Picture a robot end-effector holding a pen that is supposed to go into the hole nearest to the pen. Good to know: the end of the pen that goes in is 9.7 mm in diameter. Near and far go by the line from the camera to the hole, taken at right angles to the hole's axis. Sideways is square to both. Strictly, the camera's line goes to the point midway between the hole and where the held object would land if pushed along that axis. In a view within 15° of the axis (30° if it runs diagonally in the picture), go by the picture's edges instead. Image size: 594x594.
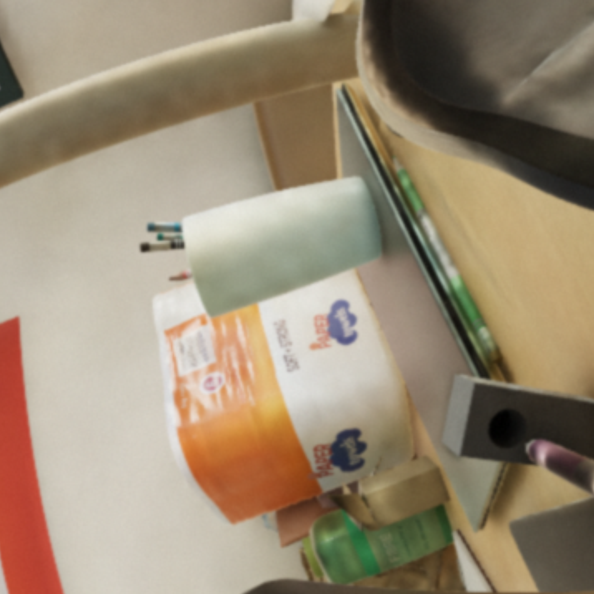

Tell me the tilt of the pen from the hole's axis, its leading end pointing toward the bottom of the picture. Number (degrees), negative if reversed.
1
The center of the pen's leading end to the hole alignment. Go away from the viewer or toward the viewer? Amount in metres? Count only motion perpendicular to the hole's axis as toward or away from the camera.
toward, 0.0102 m
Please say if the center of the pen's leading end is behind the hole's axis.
yes
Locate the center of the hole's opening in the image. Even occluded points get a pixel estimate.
(507, 428)
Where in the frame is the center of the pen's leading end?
(526, 444)
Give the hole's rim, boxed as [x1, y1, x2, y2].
[488, 408, 526, 448]
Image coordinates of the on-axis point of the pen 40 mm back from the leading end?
(577, 470)
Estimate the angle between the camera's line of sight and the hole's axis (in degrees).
25°
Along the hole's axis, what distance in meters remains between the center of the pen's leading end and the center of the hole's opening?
0.0002 m
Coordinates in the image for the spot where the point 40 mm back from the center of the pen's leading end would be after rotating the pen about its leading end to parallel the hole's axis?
(574, 471)
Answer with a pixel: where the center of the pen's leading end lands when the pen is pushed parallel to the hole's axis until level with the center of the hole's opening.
(525, 444)
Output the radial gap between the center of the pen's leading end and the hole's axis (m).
0.0103 m
